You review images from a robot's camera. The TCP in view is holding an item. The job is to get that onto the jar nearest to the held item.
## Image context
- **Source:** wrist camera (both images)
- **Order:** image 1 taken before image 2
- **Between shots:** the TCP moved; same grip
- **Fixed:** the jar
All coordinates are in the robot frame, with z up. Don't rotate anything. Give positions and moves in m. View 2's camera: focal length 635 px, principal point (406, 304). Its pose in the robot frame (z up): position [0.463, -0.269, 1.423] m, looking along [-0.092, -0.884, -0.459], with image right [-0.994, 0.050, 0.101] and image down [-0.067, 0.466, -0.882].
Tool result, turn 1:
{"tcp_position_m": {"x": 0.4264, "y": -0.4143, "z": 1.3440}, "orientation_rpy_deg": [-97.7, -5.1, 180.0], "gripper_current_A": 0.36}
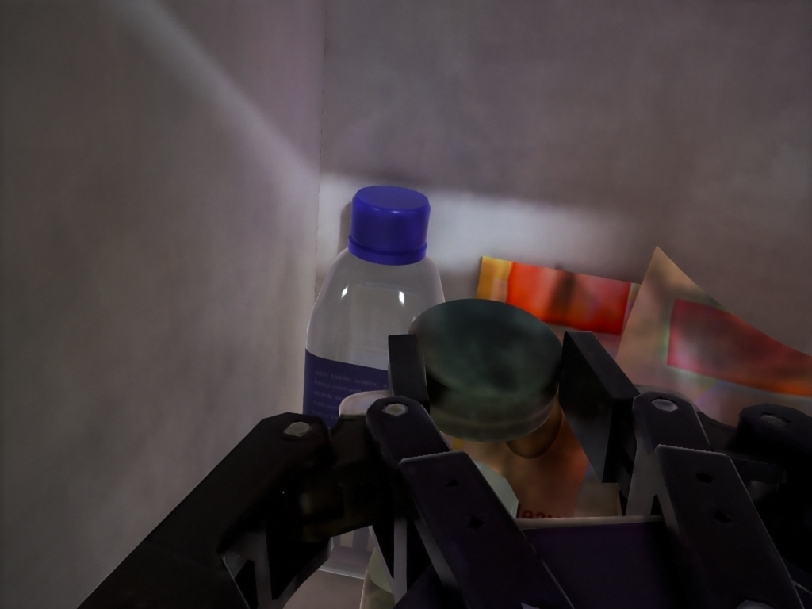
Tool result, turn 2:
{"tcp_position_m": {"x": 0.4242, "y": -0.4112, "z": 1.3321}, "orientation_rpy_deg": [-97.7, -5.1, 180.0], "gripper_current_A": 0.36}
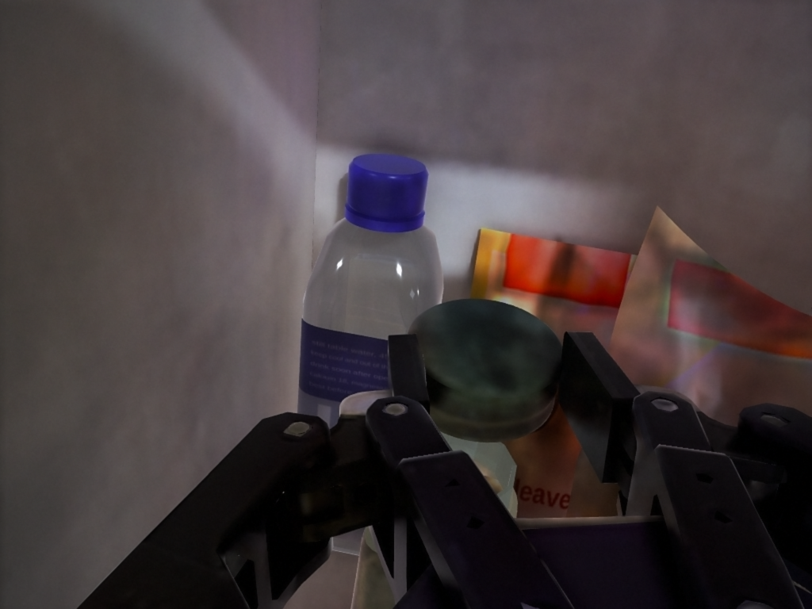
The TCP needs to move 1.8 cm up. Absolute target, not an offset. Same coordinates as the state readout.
{"x": 0.4242, "y": -0.4112, "z": 1.3501}
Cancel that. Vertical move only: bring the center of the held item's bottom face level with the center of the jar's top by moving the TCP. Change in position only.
{"x": 0.0000, "y": 0.0000, "z": -0.0318}
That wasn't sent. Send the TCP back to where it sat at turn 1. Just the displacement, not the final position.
{"x": 0.0022, "y": -0.0031, "z": 0.0119}
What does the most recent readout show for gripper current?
0.36 A
